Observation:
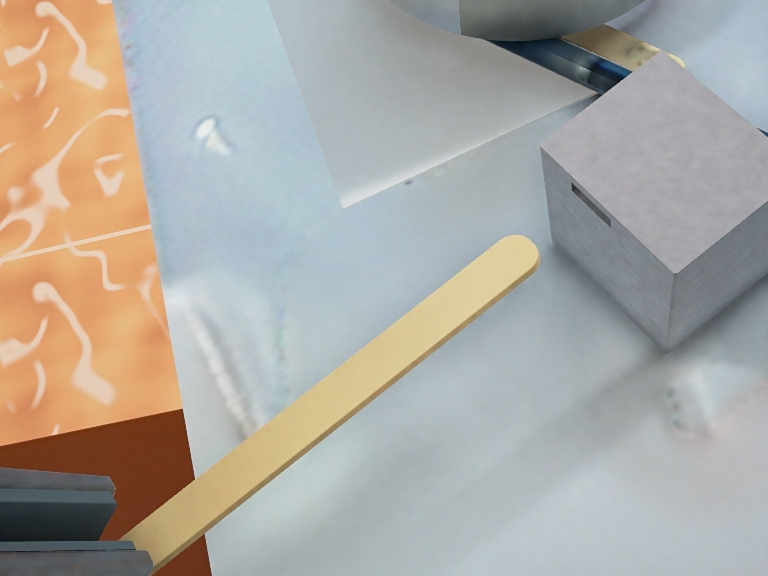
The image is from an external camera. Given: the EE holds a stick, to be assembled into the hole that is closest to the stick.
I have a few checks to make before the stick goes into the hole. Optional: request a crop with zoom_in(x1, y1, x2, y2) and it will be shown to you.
zoom_in(320, 80, 670, 430)
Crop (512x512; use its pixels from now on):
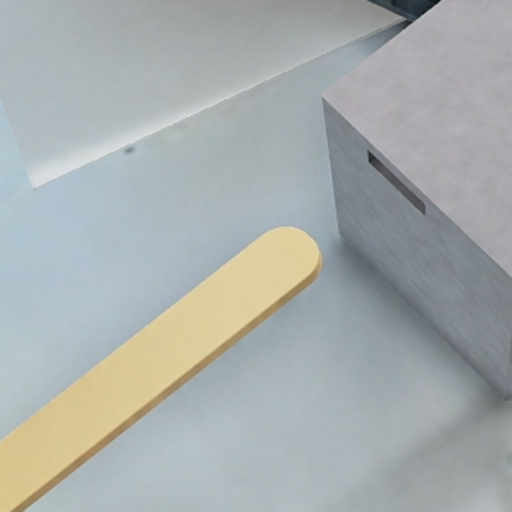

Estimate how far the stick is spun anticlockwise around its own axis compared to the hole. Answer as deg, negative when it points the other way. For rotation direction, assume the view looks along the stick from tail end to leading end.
14

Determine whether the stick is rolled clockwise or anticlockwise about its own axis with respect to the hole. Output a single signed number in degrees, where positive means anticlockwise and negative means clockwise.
14

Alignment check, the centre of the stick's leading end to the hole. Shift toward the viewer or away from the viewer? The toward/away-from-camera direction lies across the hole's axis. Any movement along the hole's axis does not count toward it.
Away

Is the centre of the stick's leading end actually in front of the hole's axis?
Yes

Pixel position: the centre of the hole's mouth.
(396, 182)

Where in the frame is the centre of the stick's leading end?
(311, 239)

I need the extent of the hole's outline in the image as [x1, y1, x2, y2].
[367, 149, 425, 216]

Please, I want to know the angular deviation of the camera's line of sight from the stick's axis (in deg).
77°

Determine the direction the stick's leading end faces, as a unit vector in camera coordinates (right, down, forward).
[0.79, -0.61, 0.08]

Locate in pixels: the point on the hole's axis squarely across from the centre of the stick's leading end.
(311, 249)

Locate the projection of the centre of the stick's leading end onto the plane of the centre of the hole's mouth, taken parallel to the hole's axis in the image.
(397, 171)

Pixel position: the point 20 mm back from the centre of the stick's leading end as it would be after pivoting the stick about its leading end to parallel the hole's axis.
(187, 336)
